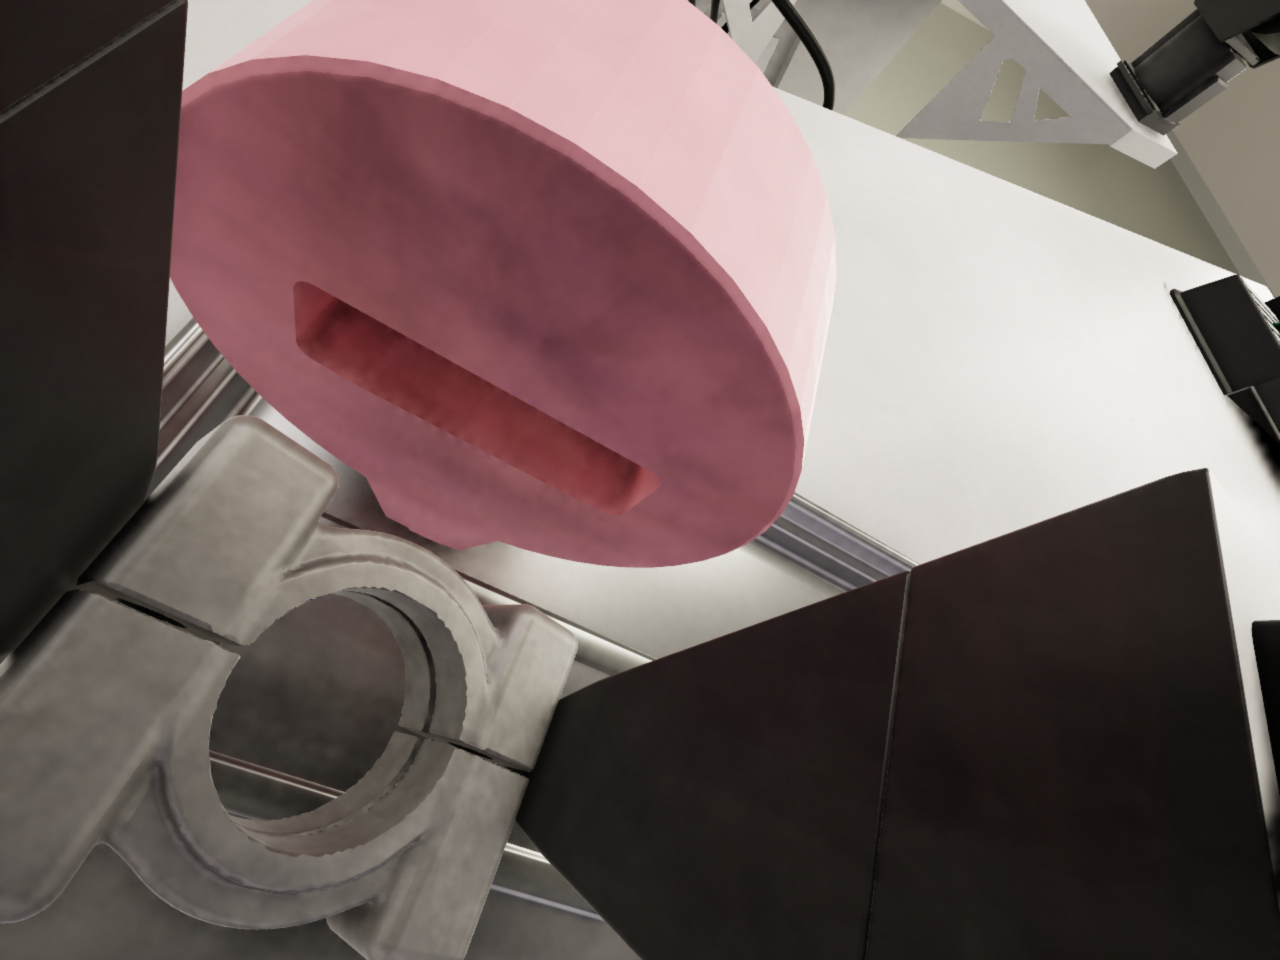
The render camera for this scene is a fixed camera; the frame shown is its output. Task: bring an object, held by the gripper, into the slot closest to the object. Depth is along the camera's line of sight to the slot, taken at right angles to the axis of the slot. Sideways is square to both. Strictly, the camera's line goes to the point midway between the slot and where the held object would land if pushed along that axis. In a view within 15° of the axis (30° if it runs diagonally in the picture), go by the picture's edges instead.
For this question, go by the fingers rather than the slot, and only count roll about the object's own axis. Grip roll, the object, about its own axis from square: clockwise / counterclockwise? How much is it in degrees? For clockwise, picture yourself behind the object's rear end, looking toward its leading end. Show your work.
Across its leading end, its midline runs from [225, 417] to [555, 629]
Square in the fingers, that would run from [216, 431] to [577, 628]
So it's rolled about 13° clockwise
Answer: 13° clockwise
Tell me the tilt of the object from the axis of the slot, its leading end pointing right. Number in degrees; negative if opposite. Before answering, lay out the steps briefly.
Leading end at [420, 542]
30 mm back along its center line: [266, 816]
If it were straight, that would be at [269, 816]
The difference has a component of 3.3 px left
At about 11.22 px/mm, that's 3.3 / 11.22 = 0.3 mm
Its rear end leans asin(0.3 / 30) = 1° that way, so its leading end points right
Answer: 1
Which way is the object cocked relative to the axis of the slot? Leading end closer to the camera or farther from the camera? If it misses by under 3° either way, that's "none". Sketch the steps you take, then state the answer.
If it were straight, the object would be seen about 73° from end-on
It's seen about 72° from end-on
Its rear end leans 73 - 72 = 1° closer to the camera, so its leading end points farther from the camera
Answer: none
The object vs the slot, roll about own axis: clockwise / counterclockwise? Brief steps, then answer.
Across its leading end, its midline runs from [225, 417] to [555, 629]
Matched to the slot, that would run from [218, 446] to [592, 624]
So it's rolled about 23° clockwise
Answer: clockwise
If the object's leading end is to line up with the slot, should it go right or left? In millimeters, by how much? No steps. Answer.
1.1 mm left
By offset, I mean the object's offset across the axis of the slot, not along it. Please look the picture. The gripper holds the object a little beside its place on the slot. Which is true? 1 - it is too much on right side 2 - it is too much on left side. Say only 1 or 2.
1
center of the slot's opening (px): [480, 417]
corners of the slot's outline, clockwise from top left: [292, 273], [667, 481], [615, 519], [296, 354]
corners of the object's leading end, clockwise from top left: [207, 431], [247, 400], [587, 630], [526, 629]
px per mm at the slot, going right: 7.6
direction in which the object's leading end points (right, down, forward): [0.29, -0.80, 0.52]
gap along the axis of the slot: 19.5 mm
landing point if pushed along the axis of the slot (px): [488, 420]
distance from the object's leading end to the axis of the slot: 1.1 mm
